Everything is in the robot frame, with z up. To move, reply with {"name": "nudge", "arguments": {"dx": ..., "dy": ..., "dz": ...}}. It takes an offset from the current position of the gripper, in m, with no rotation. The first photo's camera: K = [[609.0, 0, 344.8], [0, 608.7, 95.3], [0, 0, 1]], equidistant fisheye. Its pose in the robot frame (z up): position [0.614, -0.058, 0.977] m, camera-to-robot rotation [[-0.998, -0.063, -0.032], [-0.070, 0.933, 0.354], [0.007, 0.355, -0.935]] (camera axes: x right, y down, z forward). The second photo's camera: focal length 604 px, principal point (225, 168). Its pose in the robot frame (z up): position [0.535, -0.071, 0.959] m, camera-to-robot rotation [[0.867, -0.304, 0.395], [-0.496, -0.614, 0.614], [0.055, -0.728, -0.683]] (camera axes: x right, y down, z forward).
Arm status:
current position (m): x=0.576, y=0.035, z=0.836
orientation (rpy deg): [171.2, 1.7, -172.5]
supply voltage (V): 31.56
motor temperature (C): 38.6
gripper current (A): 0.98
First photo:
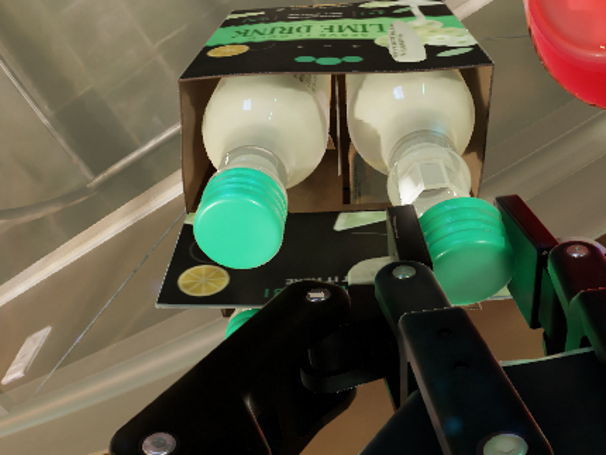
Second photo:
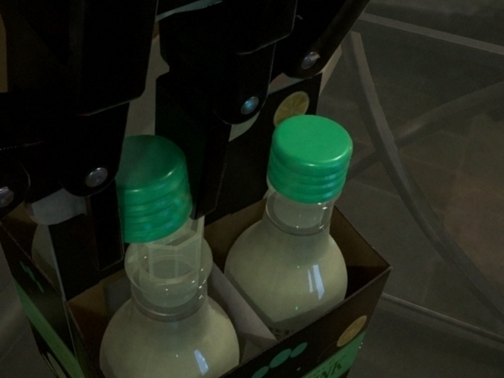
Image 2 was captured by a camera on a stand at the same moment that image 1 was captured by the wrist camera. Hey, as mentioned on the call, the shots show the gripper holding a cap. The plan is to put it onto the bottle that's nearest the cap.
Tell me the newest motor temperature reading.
38.6 C

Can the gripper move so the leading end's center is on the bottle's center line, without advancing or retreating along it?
{"name": "nudge", "arguments": {"dx": 0.005, "dy": -0.003, "dz": 0.000}}
